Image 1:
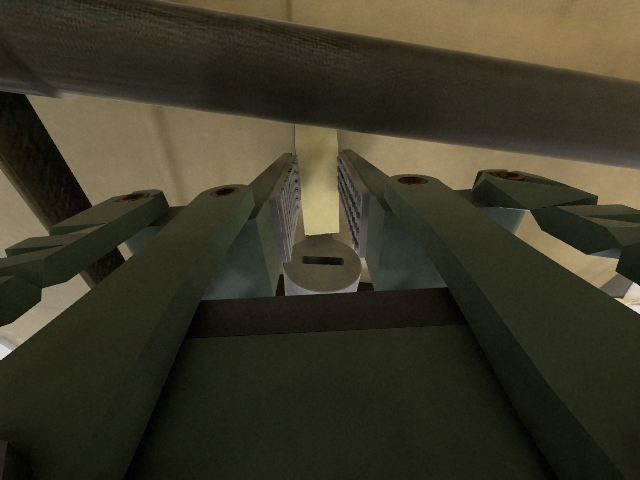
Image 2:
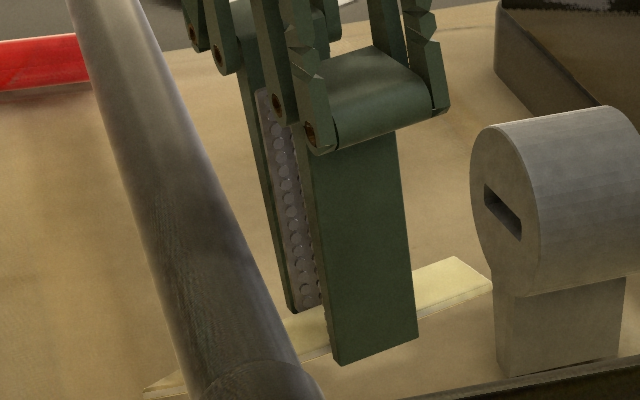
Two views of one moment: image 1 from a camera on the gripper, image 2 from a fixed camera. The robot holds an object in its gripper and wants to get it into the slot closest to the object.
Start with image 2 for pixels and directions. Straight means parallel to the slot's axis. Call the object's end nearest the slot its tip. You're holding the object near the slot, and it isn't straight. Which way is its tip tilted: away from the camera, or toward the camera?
away
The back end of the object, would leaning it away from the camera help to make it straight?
Yes
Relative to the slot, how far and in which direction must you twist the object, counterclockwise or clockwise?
Twist it 7° clockwise.
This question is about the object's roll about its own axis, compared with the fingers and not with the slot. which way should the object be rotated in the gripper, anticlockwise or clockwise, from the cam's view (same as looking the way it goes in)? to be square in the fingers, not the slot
clockwise
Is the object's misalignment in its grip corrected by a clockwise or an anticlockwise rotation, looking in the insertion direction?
Clockwise
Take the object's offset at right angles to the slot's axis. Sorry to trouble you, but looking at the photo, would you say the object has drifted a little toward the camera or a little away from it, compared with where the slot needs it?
away
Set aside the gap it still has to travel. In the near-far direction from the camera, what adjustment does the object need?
Move it nearer the camera.
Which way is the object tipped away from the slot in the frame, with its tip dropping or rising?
rising
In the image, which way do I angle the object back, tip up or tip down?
Tip down
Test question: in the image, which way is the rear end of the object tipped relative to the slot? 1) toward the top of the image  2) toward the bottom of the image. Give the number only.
2
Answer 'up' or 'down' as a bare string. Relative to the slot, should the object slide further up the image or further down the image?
up
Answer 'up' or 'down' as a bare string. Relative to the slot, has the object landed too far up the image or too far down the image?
down
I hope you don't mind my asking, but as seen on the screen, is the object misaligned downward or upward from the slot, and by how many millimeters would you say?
Downward, 14.9 mm
